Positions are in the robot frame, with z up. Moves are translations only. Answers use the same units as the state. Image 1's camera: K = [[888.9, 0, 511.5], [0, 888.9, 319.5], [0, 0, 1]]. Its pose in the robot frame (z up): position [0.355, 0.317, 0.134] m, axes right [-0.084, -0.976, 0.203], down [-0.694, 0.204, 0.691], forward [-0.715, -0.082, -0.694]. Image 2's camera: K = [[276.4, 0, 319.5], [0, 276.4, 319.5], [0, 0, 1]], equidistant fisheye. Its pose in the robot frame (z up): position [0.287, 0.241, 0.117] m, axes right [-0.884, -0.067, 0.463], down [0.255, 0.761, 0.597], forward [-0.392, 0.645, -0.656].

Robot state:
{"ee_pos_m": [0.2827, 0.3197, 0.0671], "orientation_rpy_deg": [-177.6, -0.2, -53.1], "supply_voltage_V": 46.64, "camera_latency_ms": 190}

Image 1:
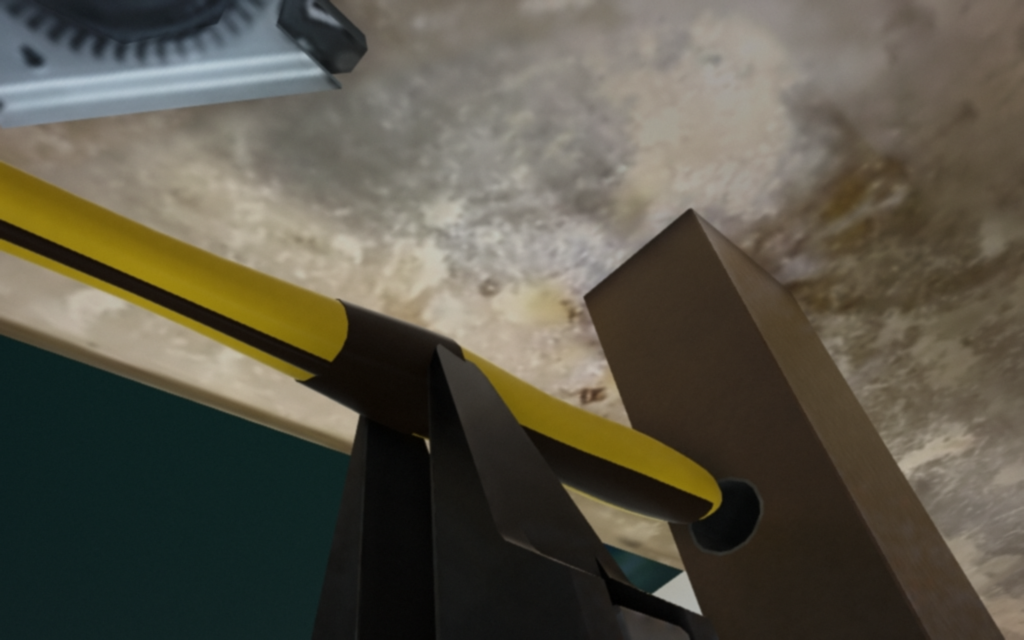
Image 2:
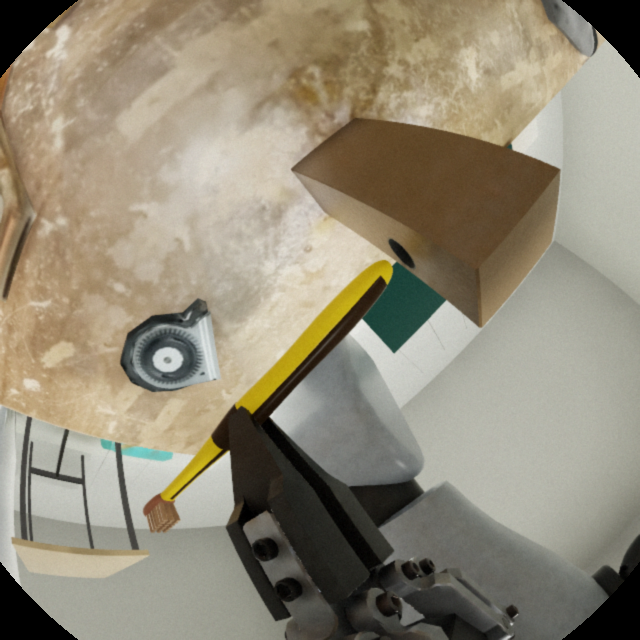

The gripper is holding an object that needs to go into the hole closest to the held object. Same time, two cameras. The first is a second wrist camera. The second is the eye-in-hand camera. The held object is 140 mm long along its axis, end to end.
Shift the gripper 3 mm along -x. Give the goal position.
[0.2797, 0.3197, 0.0671]
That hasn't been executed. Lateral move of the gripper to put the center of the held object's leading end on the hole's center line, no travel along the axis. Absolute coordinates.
[0.2825, 0.3200, 0.0672]
